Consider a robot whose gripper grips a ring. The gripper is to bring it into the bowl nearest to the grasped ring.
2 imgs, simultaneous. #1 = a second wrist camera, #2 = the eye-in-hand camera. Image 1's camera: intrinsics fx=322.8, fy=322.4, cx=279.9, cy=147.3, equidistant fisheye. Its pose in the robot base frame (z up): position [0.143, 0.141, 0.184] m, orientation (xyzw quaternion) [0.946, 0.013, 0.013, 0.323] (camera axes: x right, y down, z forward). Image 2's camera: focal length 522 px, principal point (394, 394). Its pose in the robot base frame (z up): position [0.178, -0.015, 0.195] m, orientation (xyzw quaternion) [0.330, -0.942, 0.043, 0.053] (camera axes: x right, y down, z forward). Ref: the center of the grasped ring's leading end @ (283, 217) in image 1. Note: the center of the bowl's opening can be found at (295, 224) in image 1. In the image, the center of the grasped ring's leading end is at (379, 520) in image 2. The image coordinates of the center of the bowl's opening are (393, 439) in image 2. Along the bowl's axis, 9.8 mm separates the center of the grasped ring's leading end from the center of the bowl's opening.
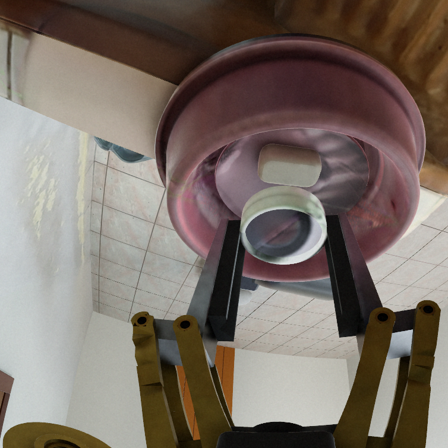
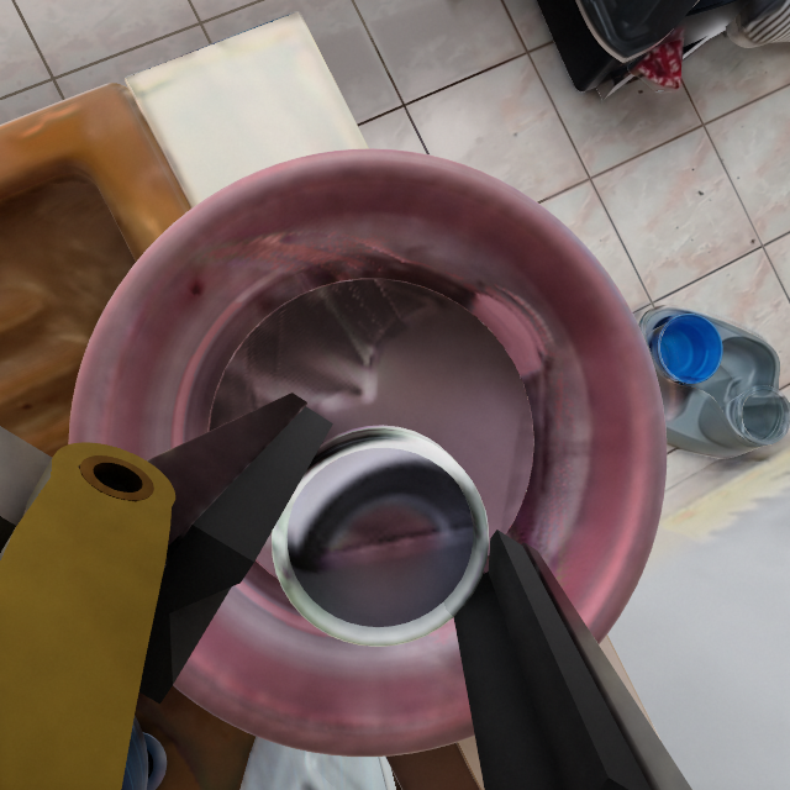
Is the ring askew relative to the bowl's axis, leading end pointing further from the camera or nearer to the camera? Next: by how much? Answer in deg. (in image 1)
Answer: 7 degrees further
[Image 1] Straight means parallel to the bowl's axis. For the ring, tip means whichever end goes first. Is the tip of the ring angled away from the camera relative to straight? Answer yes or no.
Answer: yes
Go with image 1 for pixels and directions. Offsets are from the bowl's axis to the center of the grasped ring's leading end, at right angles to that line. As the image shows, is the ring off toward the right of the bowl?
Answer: No
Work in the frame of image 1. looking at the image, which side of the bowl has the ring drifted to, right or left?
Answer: left
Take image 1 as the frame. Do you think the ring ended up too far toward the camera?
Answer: Yes
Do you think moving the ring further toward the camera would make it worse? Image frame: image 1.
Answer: Yes
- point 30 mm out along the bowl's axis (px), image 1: (297, 263)
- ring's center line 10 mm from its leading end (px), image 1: (283, 229)
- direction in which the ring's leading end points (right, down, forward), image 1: [0.00, -0.51, 0.86]
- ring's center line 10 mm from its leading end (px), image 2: (380, 533)
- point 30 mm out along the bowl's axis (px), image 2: (410, 444)
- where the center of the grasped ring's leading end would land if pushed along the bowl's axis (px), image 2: (375, 513)
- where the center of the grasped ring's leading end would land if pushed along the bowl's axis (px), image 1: (283, 205)
